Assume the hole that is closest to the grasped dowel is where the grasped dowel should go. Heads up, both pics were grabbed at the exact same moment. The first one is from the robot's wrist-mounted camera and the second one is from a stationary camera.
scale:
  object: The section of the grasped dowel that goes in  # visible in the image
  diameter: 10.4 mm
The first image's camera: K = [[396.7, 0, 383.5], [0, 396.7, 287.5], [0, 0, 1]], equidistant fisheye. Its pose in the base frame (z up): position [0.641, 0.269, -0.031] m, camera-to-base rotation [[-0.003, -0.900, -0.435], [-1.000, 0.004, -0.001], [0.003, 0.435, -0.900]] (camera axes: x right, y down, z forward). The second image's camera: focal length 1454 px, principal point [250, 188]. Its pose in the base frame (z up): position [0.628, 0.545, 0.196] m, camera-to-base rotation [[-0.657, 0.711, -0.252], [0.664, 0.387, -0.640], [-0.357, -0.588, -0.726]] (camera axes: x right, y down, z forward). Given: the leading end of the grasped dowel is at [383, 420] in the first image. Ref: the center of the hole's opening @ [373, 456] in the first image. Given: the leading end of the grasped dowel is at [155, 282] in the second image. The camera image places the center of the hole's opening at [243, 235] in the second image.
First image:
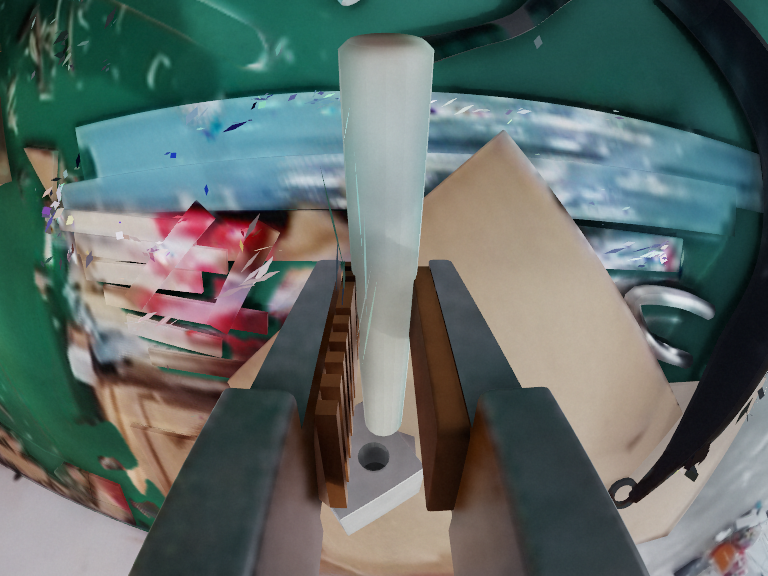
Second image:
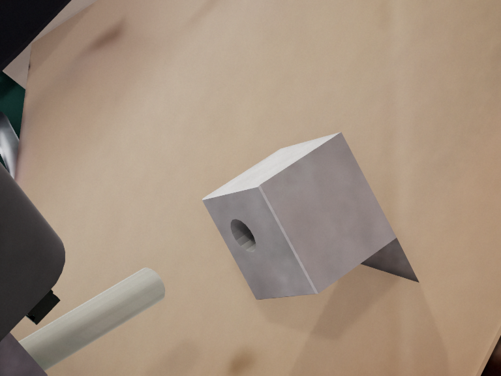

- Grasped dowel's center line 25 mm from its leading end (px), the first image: [383, 379]
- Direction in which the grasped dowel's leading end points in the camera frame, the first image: [0.00, 0.67, 0.74]
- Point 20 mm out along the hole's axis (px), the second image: [192, 269]
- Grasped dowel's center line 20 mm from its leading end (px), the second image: [100, 315]
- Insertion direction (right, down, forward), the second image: [0.74, -0.48, 0.48]
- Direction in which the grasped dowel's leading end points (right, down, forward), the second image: [0.75, -0.43, 0.50]
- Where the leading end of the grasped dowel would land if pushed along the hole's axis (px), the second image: [235, 229]
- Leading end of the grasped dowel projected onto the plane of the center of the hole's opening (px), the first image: [383, 457]
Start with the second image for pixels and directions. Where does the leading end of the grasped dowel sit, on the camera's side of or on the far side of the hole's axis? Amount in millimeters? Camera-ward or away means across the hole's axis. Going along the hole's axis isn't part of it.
2 mm to the far side
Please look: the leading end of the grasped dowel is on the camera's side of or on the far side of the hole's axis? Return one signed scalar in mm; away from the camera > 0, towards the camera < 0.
+2
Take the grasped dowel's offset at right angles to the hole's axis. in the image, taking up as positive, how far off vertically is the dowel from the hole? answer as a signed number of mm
+3 mm
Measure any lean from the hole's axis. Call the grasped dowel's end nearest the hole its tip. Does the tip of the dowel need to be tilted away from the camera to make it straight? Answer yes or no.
no
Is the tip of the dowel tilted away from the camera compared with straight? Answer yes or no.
yes
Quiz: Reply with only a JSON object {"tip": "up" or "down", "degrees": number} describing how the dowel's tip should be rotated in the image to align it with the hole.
{"tip": "up", "degrees": 2}
